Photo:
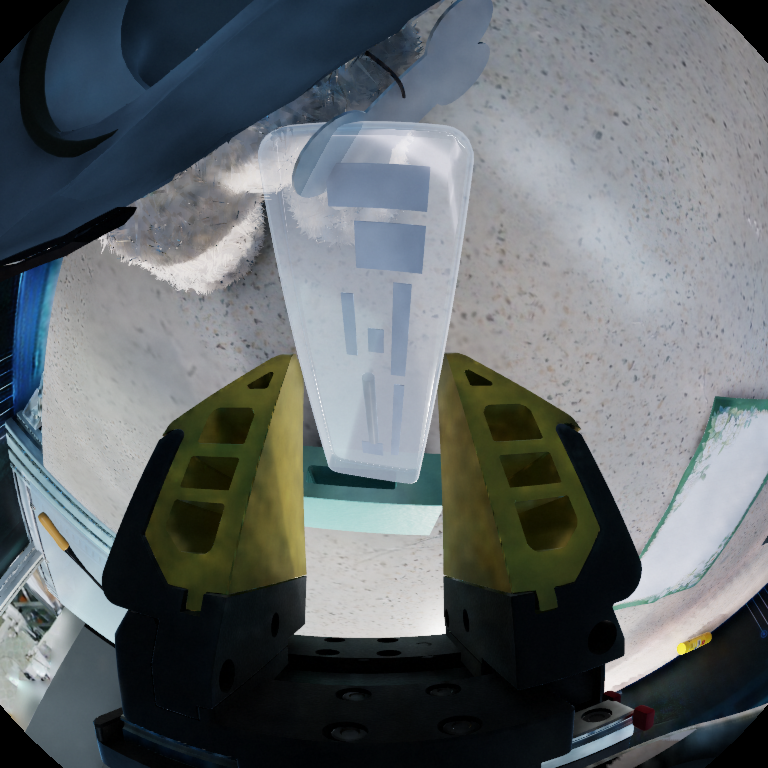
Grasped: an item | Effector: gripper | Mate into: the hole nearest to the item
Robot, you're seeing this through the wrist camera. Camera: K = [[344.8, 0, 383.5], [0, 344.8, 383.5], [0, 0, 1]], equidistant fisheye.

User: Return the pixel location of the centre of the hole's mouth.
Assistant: [351, 477]
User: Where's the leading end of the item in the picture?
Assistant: [374, 472]
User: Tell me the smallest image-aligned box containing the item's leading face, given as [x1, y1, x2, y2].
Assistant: [334, 460, 414, 484]
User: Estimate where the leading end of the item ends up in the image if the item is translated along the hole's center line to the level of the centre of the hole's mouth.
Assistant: [374, 475]
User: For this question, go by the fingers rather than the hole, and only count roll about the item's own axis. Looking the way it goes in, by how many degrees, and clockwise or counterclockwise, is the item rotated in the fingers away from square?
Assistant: It's rotated 11° clockwise away from square.
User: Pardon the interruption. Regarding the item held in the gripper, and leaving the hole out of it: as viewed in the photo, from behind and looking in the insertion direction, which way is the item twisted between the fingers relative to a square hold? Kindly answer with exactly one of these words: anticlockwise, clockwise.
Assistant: clockwise
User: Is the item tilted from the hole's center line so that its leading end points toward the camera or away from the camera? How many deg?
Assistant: 1° away
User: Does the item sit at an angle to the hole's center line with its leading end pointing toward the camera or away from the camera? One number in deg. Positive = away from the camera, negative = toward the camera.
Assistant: 1
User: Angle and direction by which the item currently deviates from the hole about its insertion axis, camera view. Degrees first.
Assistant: 6° clockwise
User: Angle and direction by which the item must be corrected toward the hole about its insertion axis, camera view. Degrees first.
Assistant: 6° counterclockwise
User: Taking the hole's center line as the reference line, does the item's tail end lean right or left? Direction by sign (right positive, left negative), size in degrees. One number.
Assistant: -1
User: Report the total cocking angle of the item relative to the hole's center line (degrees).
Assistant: 1
